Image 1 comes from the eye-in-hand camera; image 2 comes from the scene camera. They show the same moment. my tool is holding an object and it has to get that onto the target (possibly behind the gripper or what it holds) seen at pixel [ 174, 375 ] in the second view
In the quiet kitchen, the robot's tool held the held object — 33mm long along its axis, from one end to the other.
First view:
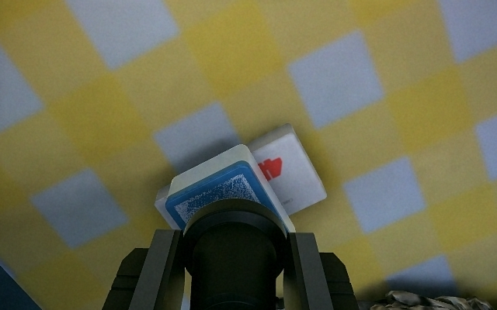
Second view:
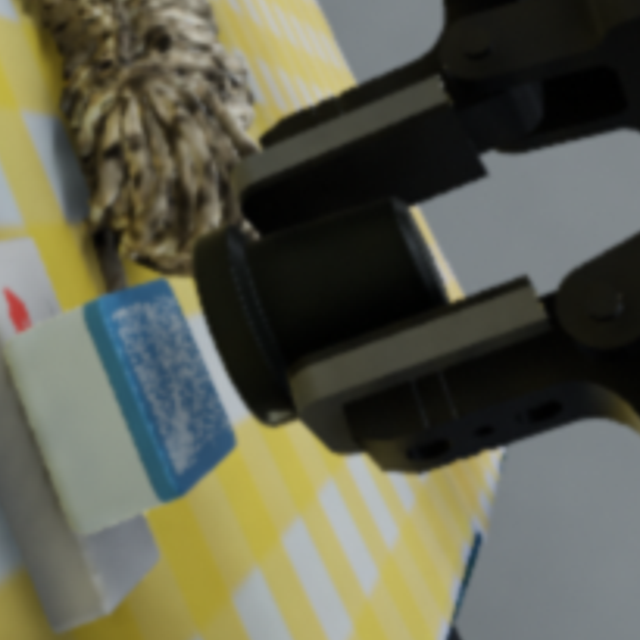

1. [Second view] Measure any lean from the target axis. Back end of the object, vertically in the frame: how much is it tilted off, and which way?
2°, down

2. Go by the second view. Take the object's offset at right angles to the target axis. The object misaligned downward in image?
No

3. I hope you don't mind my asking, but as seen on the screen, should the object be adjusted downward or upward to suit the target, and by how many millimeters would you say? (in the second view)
Downward, 3 mm

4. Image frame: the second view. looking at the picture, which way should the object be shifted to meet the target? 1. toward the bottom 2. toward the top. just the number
1

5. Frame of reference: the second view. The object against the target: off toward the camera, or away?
toward the camera
